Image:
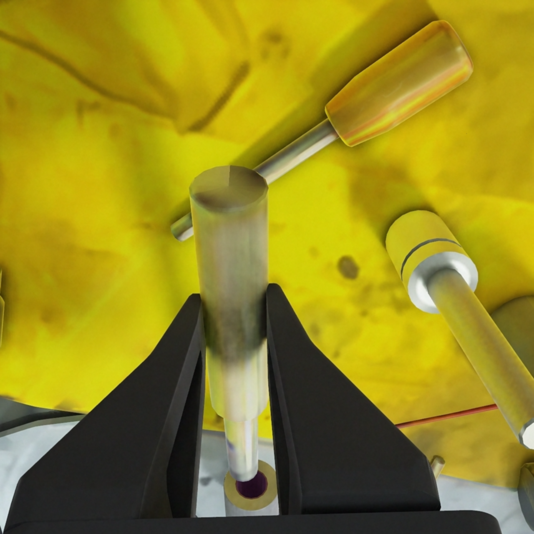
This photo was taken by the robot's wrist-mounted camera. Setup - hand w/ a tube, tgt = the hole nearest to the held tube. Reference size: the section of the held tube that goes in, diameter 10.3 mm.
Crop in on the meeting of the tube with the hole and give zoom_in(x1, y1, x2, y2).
zoom_in(140, 344, 330, 534)
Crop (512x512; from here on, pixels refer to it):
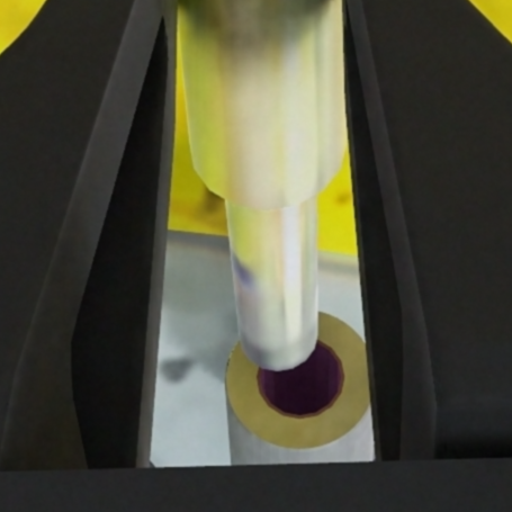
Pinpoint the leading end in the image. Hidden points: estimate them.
(278, 337)
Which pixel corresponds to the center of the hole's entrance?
(300, 376)
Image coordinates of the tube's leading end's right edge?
(317, 335)
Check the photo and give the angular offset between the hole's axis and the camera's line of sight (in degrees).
28 degrees
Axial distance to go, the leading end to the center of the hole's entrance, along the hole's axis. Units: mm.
22 mm
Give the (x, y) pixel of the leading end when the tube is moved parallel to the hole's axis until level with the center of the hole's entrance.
(281, 420)
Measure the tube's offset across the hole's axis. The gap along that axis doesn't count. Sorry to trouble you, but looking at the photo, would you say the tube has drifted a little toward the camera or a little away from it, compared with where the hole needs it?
toward
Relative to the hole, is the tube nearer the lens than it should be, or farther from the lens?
Nearer
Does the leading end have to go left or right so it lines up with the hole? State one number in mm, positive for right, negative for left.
3
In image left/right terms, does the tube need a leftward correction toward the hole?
No
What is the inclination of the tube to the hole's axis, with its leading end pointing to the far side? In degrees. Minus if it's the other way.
-1
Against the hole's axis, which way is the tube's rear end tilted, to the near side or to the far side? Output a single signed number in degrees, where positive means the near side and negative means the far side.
-1
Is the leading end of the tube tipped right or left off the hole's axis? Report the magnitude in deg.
Right, 1 degree
